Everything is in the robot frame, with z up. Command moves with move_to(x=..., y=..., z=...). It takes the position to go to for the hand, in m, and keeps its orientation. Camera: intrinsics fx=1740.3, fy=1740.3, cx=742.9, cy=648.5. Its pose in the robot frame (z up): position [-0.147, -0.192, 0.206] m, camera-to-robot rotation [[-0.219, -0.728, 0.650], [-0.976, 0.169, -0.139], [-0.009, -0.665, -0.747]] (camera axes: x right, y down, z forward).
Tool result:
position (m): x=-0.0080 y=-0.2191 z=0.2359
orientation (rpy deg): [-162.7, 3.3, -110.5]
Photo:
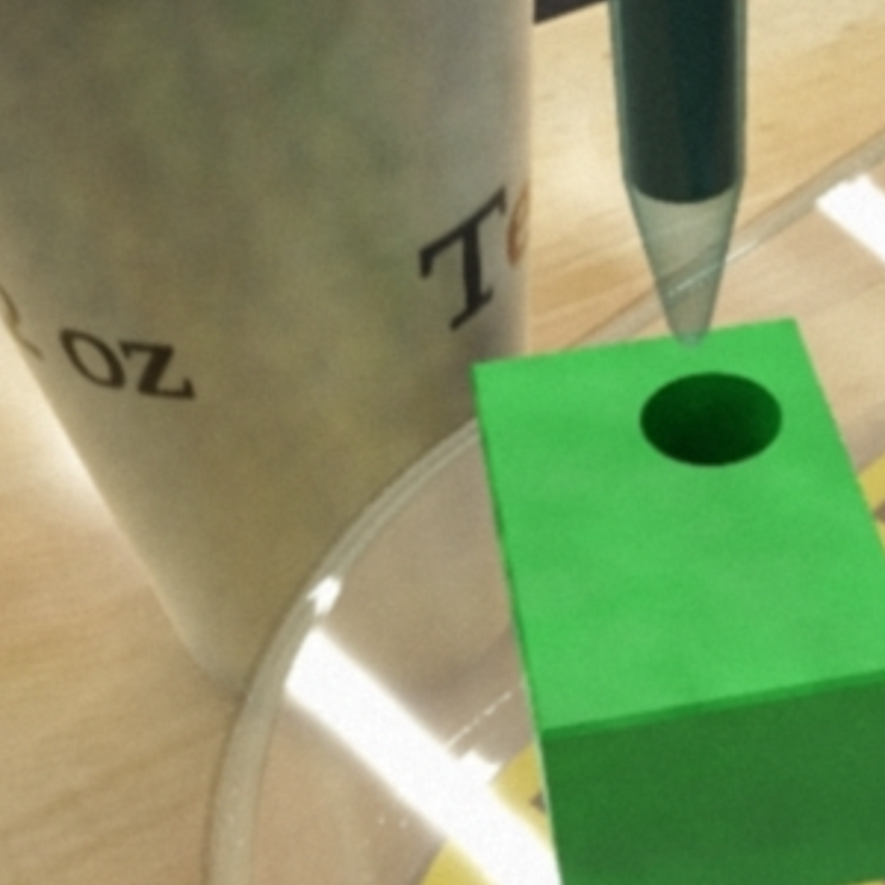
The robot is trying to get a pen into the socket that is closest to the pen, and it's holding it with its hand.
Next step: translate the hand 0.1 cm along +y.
move_to(x=-0.0080, y=-0.2181, z=0.2359)
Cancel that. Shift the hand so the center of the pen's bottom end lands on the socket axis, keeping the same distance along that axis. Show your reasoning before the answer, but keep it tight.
Now at x=-0.0080 y=-0.2191 z=0.2359
Move by x=-0.0038 y=-0.0011 z=0.0000
x: -0.0080 - 0.0038 = -0.0118
y: -0.2191 - 0.0011 = -0.2202
z: 0.2359 + 0.0000 = 0.2359
Answer: move_to(x=-0.0118, y=-0.2202, z=0.2359)
